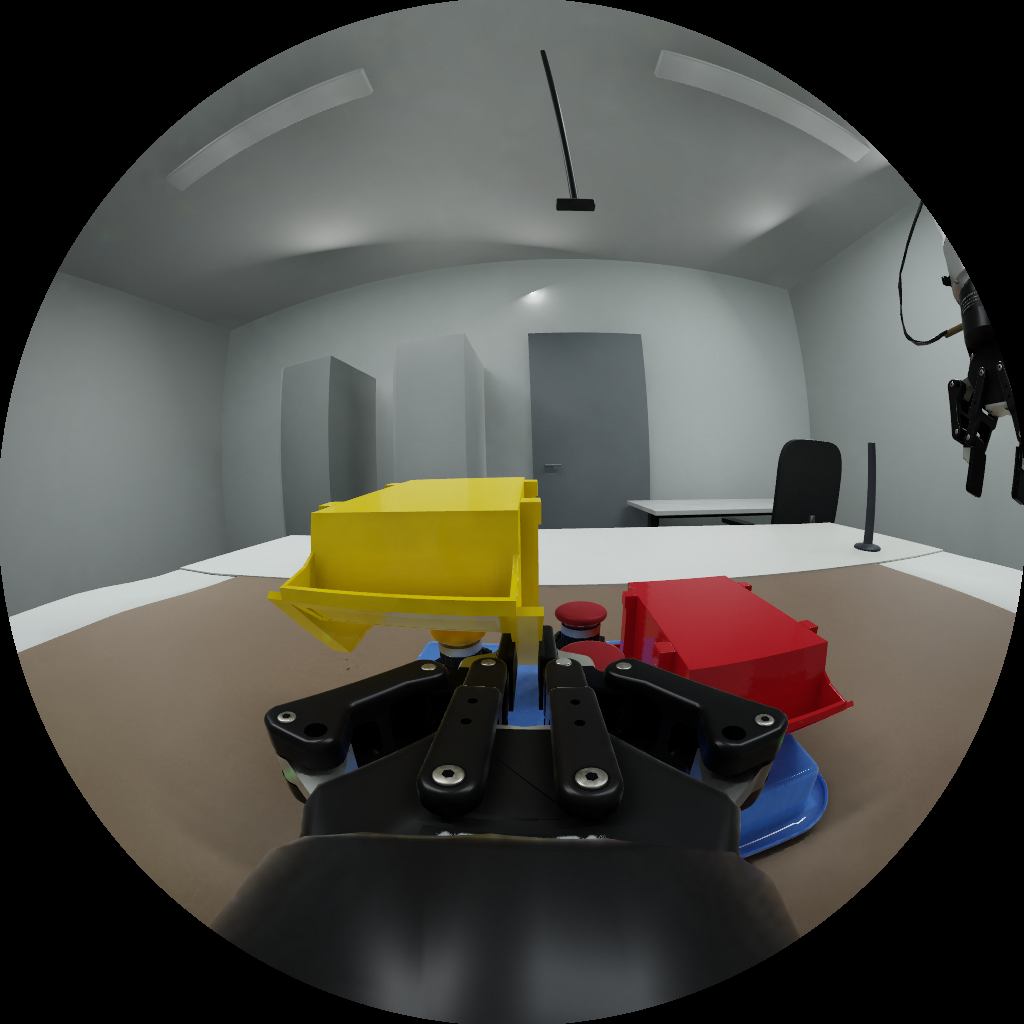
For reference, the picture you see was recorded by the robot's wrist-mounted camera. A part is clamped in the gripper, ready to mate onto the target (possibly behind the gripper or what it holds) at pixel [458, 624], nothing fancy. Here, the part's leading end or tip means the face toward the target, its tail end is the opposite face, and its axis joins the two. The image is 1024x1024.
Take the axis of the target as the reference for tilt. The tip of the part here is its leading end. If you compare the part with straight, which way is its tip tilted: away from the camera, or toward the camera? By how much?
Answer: Away from the camera, 4 degrees
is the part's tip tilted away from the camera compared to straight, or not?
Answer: yes
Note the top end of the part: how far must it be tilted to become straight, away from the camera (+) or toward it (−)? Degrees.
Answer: 4°
